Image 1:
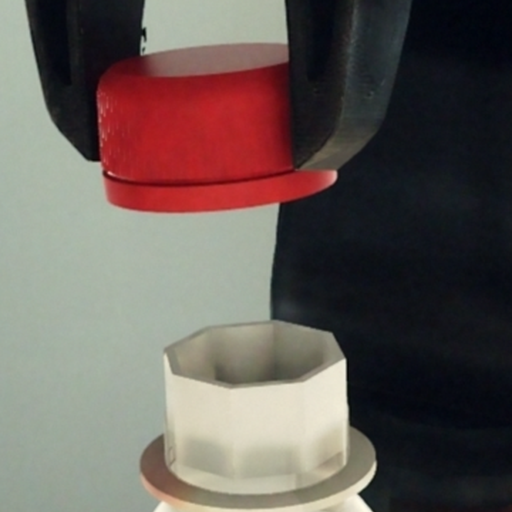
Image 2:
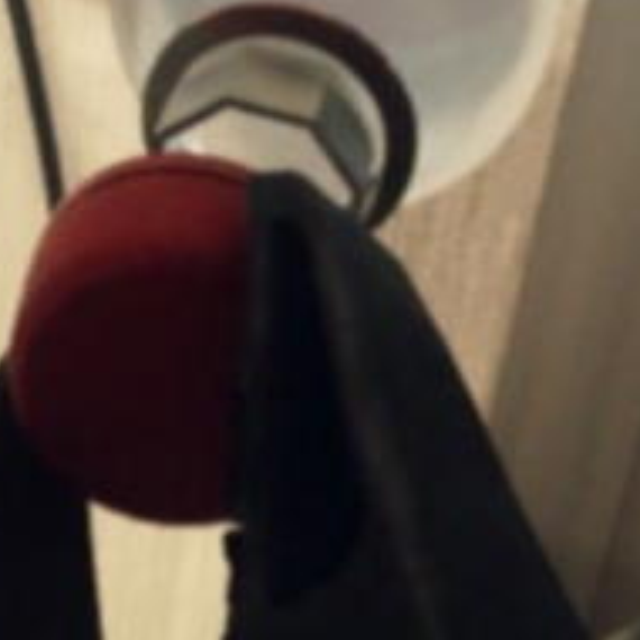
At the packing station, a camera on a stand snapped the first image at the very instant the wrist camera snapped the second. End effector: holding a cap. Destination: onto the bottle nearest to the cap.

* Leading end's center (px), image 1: (221, 186)
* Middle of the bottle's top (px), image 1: (253, 353)
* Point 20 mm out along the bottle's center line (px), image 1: (248, 215)
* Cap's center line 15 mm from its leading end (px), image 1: (210, 74)
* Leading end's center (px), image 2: (188, 294)
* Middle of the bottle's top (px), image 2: (249, 200)
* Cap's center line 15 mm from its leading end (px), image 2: (169, 386)
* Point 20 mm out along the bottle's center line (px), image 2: (211, 301)
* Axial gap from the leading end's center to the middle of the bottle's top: 25.1 mm
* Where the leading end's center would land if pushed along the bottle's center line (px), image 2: (239, 167)
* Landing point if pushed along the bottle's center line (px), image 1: (229, 360)
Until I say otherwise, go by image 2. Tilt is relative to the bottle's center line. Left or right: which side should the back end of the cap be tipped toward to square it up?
Left
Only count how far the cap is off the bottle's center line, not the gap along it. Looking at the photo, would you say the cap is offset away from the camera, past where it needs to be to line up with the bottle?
No
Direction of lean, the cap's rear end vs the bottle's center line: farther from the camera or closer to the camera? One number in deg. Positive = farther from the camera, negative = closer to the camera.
-3.1
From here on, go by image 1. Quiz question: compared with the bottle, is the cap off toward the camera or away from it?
Toward it
